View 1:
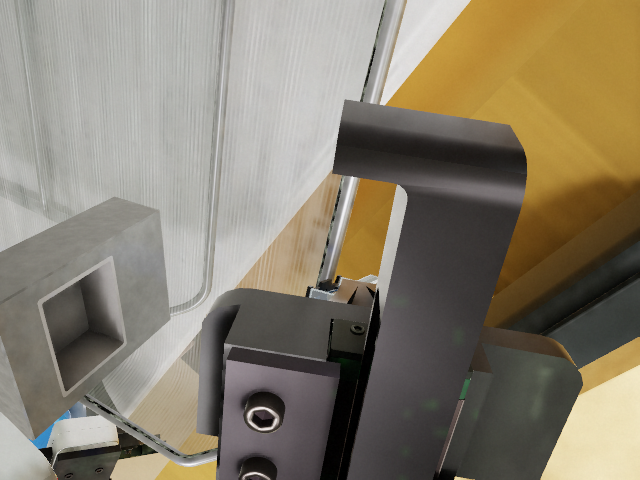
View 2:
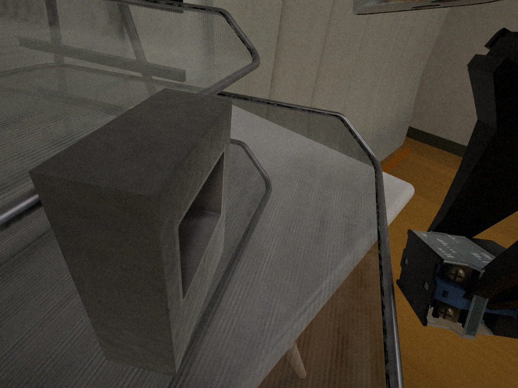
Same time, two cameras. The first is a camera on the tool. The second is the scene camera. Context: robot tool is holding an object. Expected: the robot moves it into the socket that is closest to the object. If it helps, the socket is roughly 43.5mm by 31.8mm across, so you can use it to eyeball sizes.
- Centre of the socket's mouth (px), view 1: (88, 325)
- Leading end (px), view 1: (314, 321)
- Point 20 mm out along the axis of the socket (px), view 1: (128, 342)
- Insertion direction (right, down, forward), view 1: [-0.92, -0.26, 0.30]
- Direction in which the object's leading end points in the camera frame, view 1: [-0.89, -0.28, 0.37]
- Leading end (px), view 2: (414, 272)
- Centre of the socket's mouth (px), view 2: (205, 219)
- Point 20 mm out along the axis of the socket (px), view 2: (262, 230)
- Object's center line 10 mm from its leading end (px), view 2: (439, 276)
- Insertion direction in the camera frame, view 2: [-0.98, -0.19, 0.07]
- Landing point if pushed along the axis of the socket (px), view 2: (218, 232)
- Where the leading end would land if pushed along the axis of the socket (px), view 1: (125, 257)
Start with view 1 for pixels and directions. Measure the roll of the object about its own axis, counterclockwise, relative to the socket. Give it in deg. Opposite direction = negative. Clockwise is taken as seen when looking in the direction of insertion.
-21.5
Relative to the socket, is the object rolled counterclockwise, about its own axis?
No
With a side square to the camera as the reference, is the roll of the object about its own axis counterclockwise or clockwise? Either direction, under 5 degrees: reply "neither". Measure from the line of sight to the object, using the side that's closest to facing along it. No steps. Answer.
Counterclockwise
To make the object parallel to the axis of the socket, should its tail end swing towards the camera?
No
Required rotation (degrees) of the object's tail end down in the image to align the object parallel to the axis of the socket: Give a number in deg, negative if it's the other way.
-2.6
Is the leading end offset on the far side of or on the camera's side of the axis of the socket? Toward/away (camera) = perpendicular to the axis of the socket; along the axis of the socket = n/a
Far side
